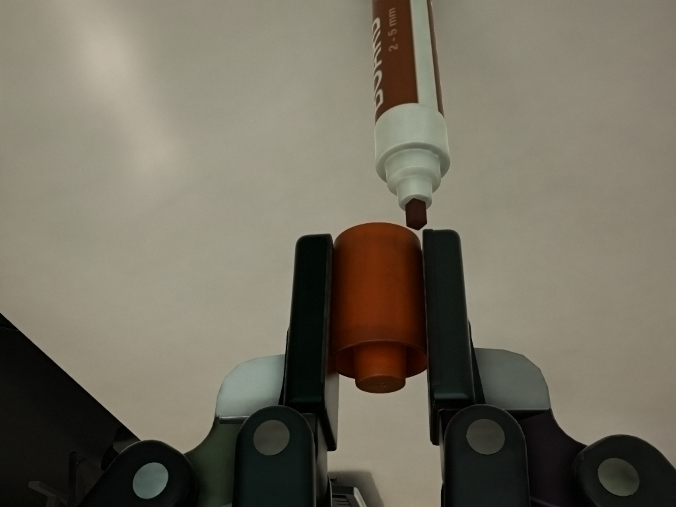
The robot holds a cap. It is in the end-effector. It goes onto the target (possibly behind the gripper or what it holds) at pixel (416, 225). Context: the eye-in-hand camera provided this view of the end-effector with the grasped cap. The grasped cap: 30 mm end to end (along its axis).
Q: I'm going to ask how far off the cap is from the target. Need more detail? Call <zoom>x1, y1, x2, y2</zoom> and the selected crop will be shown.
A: <zoom>210, 90, 500, 380</zoom>
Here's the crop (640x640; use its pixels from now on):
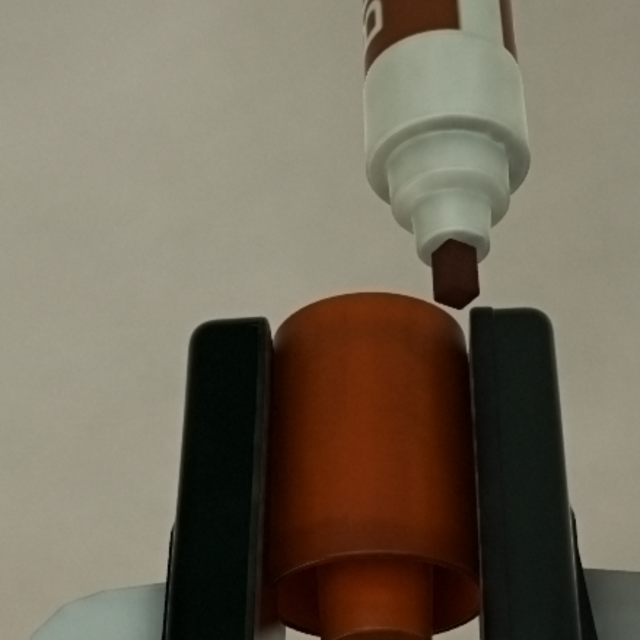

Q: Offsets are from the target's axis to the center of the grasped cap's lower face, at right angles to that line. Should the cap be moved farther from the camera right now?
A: Yes

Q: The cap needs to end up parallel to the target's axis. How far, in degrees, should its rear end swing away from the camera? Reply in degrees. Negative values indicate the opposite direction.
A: 0.0

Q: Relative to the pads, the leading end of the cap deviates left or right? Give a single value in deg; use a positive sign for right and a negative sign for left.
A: -0.8
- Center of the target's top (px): [456, 298]
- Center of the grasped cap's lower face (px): [368, 344]
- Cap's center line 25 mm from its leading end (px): [375, 592]
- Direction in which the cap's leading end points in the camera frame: [0.01, -0.85, 0.53]
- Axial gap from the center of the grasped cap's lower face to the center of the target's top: 10.8 mm
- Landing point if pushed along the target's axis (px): [365, 251]
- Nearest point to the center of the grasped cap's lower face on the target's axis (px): [463, 389]
